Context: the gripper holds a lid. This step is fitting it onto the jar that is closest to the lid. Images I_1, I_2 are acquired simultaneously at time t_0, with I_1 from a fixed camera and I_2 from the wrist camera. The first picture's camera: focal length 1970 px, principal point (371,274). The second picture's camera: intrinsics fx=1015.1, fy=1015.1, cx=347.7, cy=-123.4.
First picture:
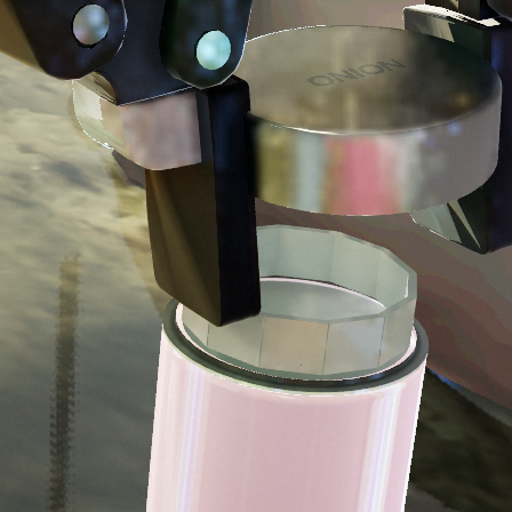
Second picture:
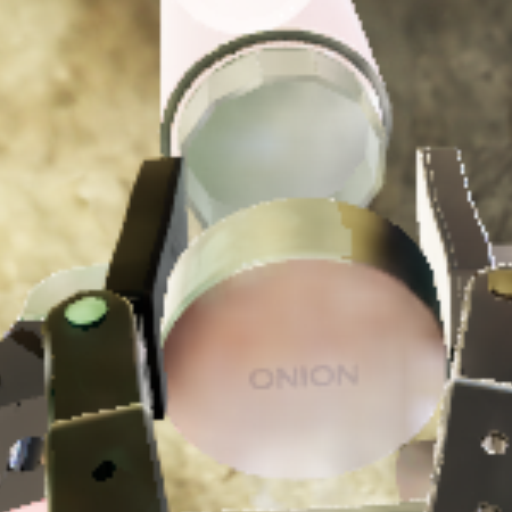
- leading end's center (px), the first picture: (353,153)
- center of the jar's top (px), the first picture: (303,271)
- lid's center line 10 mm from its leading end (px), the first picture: (354,91)
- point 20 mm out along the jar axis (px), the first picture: (317,154)
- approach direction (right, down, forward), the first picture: [-0.12, 0.91, 0.40]
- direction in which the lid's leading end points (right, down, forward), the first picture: [-0.03, 0.88, 0.47]
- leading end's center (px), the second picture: (302,309)
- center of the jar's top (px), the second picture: (284,166)
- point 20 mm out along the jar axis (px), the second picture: (298,242)
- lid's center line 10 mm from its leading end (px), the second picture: (302,360)
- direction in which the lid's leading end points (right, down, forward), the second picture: [-0.05, -0.35, 0.94]
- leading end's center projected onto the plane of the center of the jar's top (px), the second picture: (284,211)
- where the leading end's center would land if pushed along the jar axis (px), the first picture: (335,296)
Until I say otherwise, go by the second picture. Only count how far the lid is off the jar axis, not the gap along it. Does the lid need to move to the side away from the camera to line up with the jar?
No
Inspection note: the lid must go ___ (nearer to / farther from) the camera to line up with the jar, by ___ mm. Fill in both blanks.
Nearer to, 10 mm
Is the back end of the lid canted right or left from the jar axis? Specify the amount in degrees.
7° left
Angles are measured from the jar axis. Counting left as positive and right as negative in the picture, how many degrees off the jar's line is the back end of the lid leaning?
7°
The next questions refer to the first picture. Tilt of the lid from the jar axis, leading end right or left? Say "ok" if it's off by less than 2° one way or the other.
right
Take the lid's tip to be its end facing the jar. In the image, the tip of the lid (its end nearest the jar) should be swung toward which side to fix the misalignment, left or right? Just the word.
left
